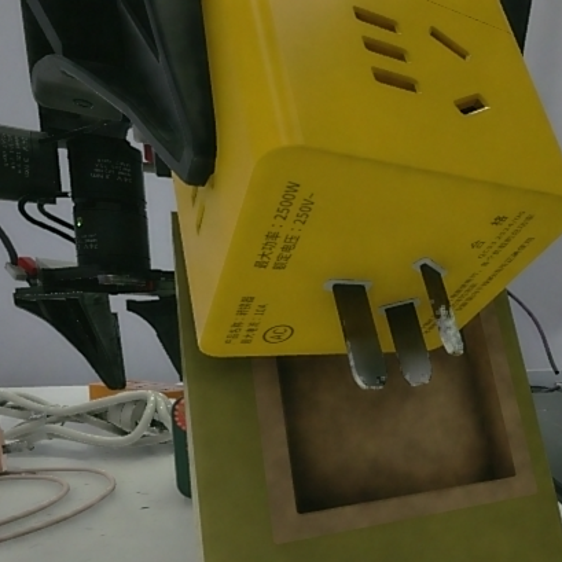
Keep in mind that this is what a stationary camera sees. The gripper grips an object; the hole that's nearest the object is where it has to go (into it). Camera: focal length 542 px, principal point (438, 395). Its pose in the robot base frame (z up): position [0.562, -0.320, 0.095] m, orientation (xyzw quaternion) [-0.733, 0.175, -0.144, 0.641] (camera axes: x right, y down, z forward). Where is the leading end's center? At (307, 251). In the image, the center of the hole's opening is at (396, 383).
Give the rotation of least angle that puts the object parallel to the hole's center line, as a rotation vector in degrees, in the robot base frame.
[6, -3, -7]

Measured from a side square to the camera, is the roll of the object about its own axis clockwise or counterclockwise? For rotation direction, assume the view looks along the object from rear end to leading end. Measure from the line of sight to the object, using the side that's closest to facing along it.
Counterclockwise

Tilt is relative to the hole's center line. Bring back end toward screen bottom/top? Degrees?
Toward screen bottom, 7°

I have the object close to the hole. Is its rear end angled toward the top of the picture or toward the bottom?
Top

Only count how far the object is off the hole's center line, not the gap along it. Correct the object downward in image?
Yes

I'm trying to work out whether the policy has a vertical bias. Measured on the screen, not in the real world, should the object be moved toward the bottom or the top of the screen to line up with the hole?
Bottom

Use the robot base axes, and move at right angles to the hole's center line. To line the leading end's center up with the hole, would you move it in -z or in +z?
-z

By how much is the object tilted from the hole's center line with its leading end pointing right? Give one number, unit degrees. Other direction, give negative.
-6

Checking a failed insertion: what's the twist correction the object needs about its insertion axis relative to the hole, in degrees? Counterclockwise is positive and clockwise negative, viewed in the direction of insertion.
-2°

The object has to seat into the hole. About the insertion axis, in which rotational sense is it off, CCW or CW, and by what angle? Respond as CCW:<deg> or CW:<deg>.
CCW:2

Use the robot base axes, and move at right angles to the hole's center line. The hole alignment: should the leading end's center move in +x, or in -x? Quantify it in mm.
22.1 mm +x
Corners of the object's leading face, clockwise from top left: (169, 138), (380, 175), (431, 352), (204, 358)
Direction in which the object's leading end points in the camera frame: [-0.49, 0.38, 0.78]
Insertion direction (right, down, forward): [-0.40, 0.28, 0.87]
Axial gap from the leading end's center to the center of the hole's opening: 10.9 mm
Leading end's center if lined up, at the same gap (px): (411, 370)
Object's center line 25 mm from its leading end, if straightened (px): (330, 190)
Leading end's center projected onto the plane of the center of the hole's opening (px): (300, 271)
